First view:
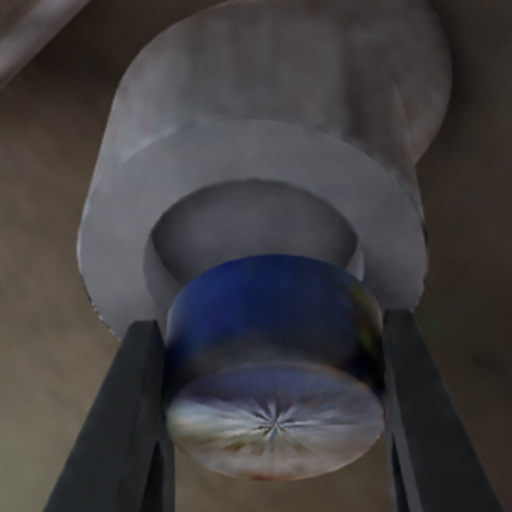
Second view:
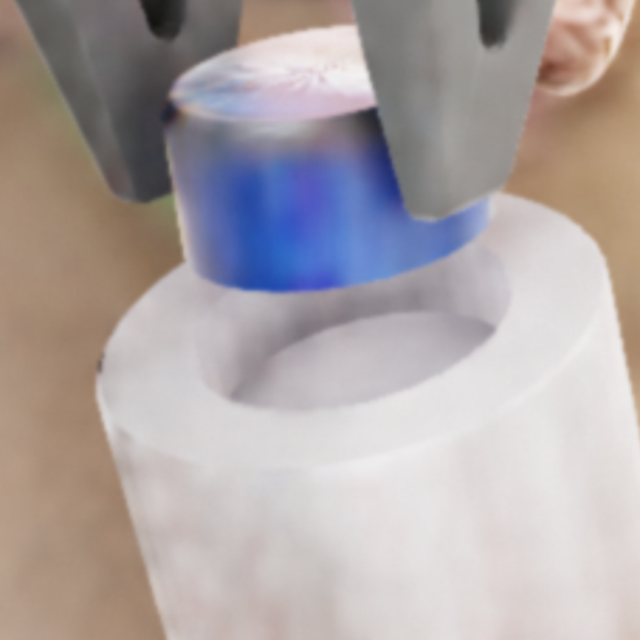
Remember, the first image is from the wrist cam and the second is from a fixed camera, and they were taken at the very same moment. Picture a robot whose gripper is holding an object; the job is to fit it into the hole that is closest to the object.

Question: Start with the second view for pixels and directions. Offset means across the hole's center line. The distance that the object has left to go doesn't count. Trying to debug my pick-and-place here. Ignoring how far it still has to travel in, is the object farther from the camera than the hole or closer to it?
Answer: Farther
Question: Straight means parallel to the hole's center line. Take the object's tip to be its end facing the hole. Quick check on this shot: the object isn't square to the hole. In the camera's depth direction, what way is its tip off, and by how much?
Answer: Toward the camera, 7°
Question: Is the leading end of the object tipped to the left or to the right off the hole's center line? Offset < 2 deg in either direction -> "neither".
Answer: Left
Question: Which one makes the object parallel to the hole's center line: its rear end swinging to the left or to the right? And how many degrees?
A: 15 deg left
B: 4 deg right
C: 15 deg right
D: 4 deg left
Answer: D
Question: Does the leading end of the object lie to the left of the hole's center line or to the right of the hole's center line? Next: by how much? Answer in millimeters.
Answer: 0.9 mm right
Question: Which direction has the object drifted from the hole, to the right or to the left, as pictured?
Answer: It has drifted to the right.
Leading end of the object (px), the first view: (274, 328)
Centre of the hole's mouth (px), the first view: (253, 271)
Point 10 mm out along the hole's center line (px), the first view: (251, 318)
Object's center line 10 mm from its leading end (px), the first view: (275, 386)
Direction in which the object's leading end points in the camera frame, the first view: [-0.02, -0.76, 0.65]
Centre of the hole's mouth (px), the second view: (352, 315)
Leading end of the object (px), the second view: (340, 227)
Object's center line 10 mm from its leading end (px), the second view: (325, 130)
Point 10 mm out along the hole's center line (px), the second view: (330, 225)
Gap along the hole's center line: 6.3 mm
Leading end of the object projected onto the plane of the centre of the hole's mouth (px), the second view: (353, 283)
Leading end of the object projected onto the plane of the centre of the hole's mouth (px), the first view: (275, 299)
